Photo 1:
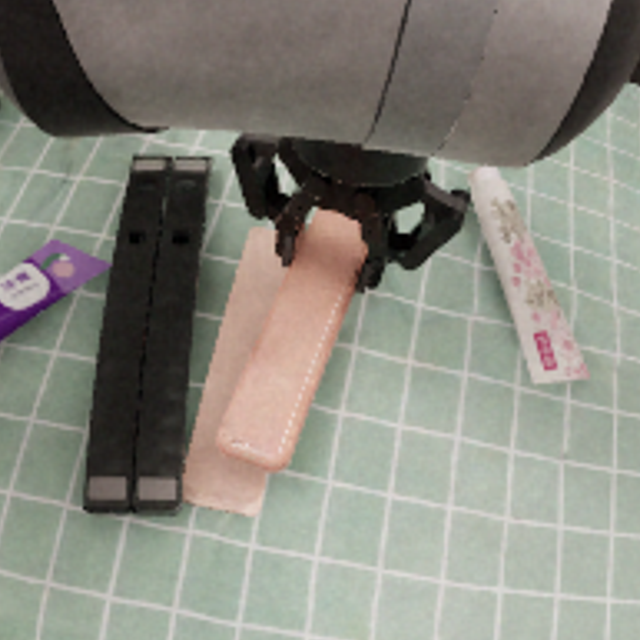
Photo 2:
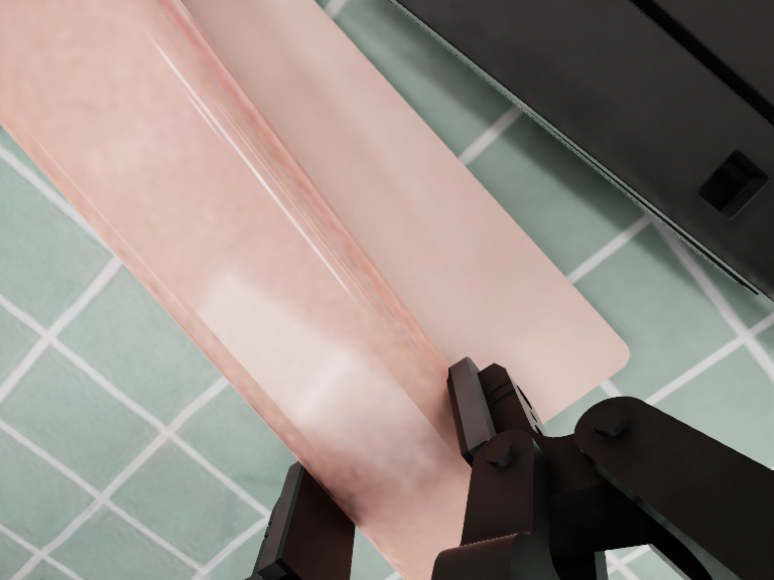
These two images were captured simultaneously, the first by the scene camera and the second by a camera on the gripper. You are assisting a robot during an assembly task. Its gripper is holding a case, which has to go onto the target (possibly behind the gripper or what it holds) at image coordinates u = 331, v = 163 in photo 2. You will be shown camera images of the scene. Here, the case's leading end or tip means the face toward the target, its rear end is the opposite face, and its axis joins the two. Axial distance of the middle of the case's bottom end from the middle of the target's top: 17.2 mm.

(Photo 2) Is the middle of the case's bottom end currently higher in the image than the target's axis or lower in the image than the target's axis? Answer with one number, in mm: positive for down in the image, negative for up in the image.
+33
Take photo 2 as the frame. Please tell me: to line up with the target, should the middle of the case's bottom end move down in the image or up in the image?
up
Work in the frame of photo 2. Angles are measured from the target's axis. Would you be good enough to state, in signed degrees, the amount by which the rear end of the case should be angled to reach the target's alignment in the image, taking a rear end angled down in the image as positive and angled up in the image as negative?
+2°
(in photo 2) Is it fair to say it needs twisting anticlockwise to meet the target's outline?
Yes
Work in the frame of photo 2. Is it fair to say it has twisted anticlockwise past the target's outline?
No
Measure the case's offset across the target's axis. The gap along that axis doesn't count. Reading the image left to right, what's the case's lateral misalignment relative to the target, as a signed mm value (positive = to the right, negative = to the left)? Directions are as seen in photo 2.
-7 mm
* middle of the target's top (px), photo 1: (252, 356)
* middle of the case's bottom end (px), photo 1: (303, 327)
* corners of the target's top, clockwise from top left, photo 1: (250, 224), (320, 239), (259, 518), (175, 501)
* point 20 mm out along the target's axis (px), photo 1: (253, 341)
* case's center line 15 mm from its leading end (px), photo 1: (305, 315)
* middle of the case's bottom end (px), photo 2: (298, 302)
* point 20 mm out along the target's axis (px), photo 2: (319, 172)
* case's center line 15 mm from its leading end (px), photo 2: (285, 323)
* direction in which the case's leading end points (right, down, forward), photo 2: [0.02, -0.31, 0.95]
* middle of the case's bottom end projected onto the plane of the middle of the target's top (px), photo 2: (310, 280)
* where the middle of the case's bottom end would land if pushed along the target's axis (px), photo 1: (300, 340)
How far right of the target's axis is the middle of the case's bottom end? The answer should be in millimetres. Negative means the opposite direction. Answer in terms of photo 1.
+30
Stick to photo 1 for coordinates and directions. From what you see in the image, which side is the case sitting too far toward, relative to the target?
The right
